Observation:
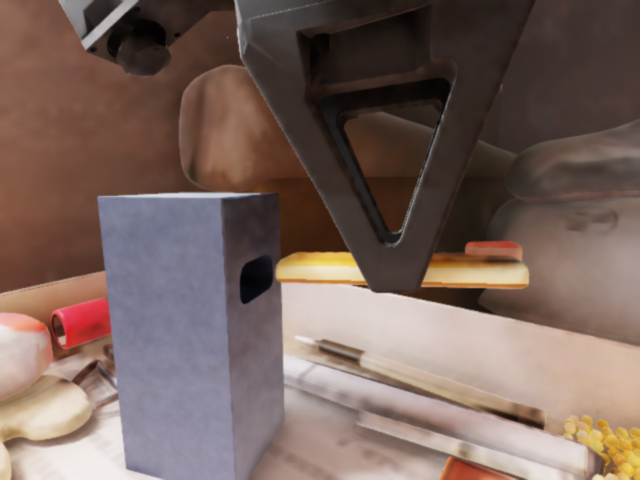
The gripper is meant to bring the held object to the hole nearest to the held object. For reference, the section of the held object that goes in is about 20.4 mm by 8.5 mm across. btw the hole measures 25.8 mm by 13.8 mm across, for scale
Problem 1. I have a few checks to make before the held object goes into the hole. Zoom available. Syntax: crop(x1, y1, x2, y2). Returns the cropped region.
crop(230, 80, 570, 420)
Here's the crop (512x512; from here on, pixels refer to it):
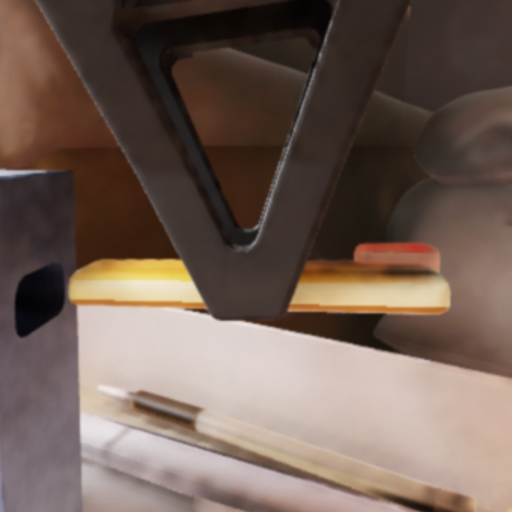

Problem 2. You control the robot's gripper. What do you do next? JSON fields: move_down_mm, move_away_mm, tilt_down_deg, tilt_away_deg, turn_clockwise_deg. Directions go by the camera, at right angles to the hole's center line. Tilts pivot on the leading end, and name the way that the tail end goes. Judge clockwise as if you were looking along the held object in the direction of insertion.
{"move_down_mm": 4.2, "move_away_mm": -2.4, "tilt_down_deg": 3, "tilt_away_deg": -3, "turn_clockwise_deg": -2}

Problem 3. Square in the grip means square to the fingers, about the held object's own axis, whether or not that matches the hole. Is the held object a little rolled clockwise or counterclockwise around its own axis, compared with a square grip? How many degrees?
2° clockwise
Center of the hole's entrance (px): (42, 297)
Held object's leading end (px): (79, 281)
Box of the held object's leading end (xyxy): [65, 263, 92, 303]
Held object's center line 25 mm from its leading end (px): (184, 282)
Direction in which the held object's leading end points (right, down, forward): [-0.97, 0.01, 0.22]
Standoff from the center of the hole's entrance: 8.2 mm
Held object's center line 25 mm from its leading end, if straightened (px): (183, 288)
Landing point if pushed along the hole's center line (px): (47, 279)
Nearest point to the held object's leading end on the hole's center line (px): (74, 299)
